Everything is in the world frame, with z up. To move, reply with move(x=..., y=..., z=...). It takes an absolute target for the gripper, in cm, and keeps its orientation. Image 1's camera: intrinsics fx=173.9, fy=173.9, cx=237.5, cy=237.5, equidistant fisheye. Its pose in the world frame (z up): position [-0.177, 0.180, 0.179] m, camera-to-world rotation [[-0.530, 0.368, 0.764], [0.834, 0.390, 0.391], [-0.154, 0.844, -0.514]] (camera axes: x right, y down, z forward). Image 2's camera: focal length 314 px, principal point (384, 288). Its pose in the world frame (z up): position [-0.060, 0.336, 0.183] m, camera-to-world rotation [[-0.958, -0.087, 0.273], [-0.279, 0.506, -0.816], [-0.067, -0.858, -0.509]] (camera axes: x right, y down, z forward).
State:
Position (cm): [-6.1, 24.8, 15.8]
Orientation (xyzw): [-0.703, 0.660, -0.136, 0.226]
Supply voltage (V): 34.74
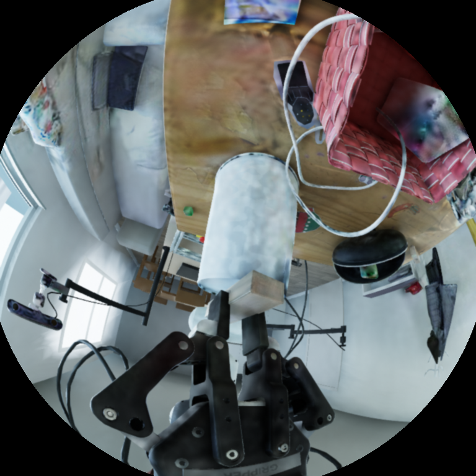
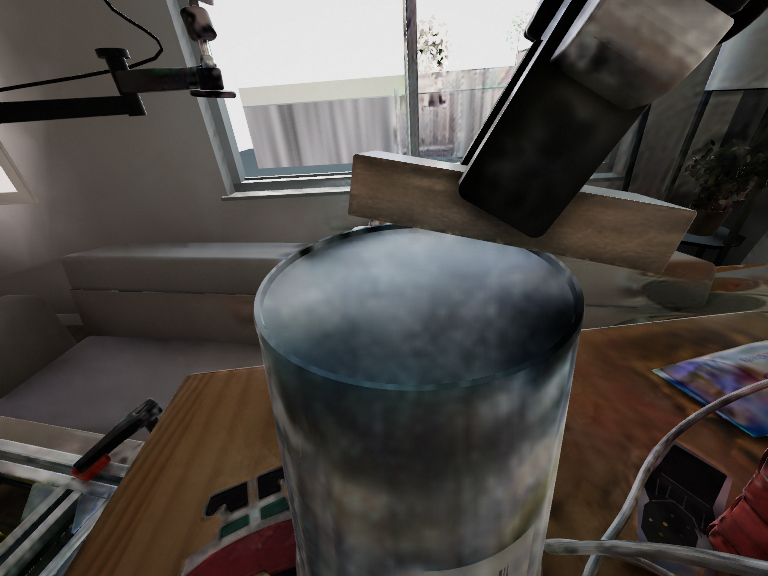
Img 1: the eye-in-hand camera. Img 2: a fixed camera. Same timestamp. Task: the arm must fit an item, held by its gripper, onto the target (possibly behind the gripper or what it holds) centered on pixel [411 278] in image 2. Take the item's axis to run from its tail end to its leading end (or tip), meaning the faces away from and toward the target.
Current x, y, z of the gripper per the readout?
[-6.1, 24.8, 15.8]

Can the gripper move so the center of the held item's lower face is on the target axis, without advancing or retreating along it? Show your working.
Now at [-6.1, 24.8, 15.8]
Move by [2.0, 1.3, 0.0]
x: -6.1 + 2.0 = -4.1
y: 24.8 + 1.3 = 26.1
z: 15.8 + 0.0 = 15.8
=> move(x=-4.1, y=26.1, z=15.8)

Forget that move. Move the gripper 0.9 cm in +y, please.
move(x=-6.1, y=25.7, z=15.8)
